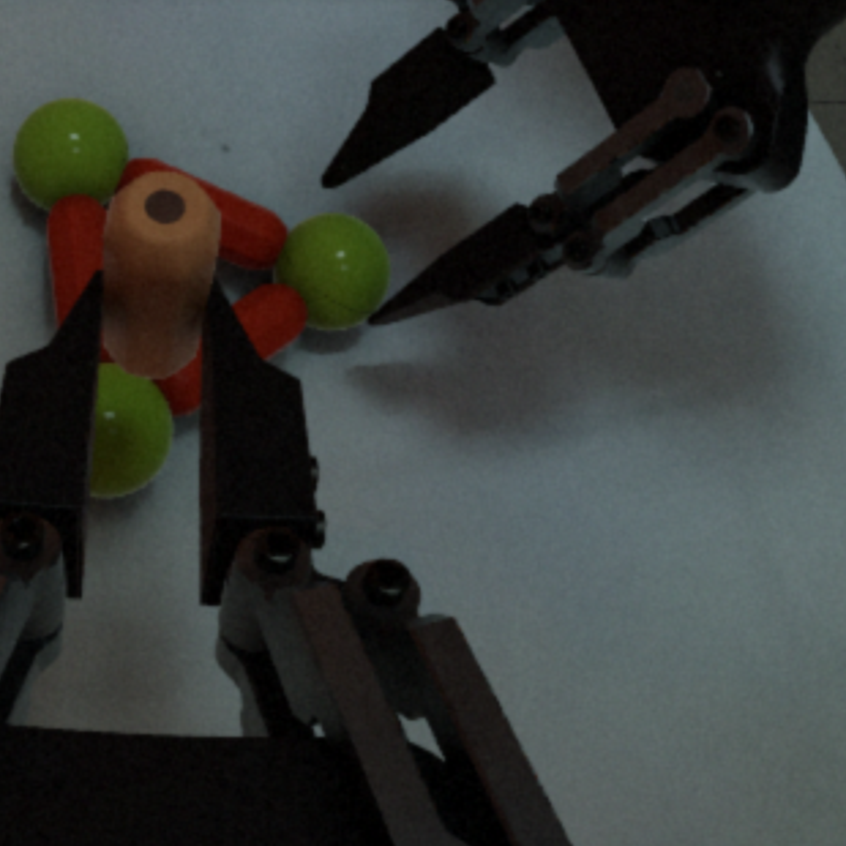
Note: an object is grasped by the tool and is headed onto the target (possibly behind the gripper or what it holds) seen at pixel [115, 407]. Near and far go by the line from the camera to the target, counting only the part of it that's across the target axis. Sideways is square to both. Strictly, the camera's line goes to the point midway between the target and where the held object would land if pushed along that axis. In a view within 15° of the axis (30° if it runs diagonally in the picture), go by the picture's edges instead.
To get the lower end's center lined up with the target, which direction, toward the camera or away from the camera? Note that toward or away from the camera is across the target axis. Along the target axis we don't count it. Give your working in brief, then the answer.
Lower end at (145, 396), target at (115, 407)
Gap along the axis ≈ 20.2 mm
Pushed straight on, it lands at (129, 426)
Its miss has a component of 11.4 px toward the camera
Scale that way ≈ 3.9 px/mm
Offset = 11.4 / 3.9 = 2.9 mm
Final answer: away
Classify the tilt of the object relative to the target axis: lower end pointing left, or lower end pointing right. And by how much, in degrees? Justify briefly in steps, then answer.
Lower end at (145, 396)
50 mm back along its center line: (155, 291)
If it were straight, that would be at (197, 294)
The difference has a component of 38.7 px left
At about 5.81 px/mm, that's 38.7 / 5.81 = 6.7 mm
Its rear end leans asin(6.7 / 50) = 8° that way, so its lower end points right
Final answer: 8° right
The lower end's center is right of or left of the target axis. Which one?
right
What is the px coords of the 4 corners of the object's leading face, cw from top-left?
(79, 387), (154, 336), (211, 405), (135, 459)
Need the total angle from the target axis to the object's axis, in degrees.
8
